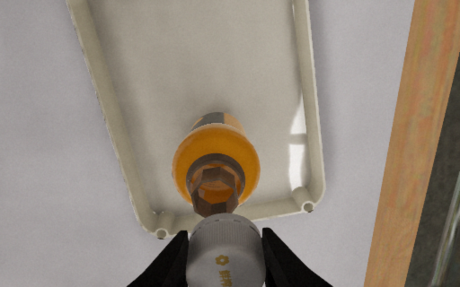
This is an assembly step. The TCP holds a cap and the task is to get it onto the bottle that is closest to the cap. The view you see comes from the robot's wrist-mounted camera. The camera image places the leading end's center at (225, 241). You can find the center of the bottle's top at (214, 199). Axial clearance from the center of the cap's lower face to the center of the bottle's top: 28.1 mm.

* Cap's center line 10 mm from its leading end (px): (225, 260)
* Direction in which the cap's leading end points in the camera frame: [-0.03, -0.39, 0.92]
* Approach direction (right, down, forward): [-0.03, -0.28, 0.96]
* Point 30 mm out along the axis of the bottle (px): (213, 233)
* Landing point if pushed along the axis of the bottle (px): (224, 208)
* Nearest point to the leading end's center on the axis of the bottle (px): (213, 231)
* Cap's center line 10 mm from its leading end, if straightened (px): (225, 257)
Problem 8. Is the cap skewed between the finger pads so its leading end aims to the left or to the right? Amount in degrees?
0°
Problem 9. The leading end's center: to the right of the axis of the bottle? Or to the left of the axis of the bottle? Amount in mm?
5.2 mm right
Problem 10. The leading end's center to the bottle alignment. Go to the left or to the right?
Left
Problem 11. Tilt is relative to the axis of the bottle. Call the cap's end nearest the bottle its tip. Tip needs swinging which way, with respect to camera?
Away from the camera.
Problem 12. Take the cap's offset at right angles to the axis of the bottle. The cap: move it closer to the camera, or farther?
Closer
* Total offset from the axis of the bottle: 7.4 mm
